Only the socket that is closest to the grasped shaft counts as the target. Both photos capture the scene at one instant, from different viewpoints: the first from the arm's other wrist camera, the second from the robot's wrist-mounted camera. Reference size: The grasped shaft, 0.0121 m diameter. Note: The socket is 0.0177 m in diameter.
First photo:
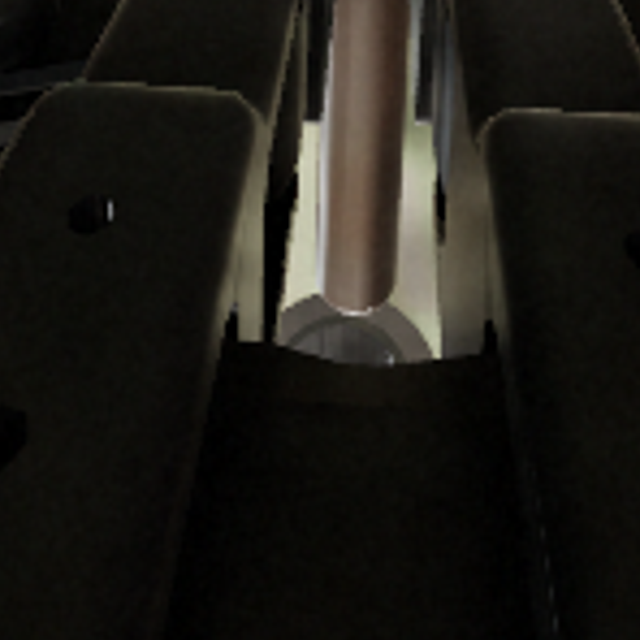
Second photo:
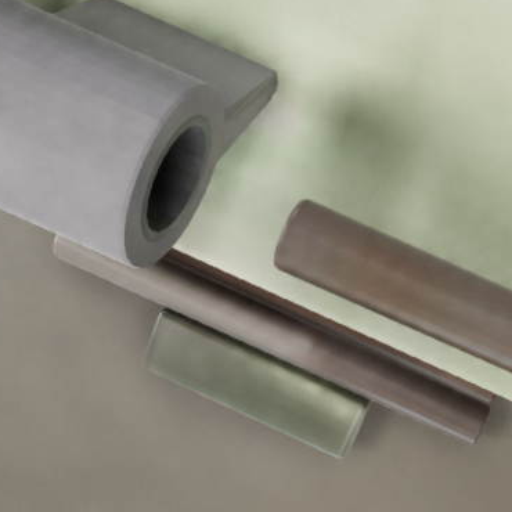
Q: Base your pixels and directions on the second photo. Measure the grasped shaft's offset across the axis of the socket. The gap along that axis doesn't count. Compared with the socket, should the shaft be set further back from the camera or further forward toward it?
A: Further forward

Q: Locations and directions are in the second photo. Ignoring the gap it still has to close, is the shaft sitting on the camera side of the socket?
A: No
